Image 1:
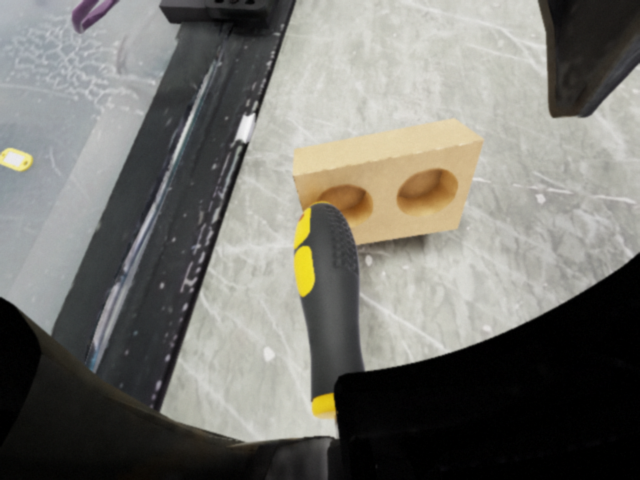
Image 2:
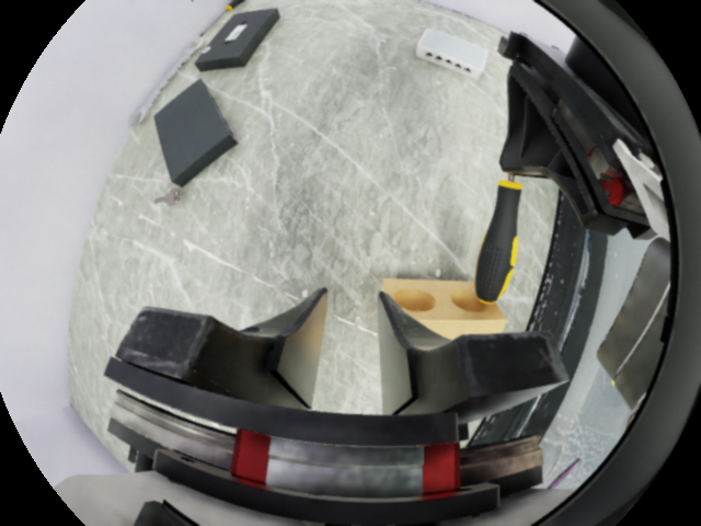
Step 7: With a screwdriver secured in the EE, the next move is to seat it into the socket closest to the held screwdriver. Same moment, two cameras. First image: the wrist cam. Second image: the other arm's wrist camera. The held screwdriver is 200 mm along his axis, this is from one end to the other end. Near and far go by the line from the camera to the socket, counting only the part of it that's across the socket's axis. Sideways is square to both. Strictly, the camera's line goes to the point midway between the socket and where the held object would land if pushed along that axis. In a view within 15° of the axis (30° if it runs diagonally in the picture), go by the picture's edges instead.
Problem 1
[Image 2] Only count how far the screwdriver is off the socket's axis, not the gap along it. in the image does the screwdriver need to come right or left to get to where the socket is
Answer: left
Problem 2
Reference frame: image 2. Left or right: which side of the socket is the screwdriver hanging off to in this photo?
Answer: right
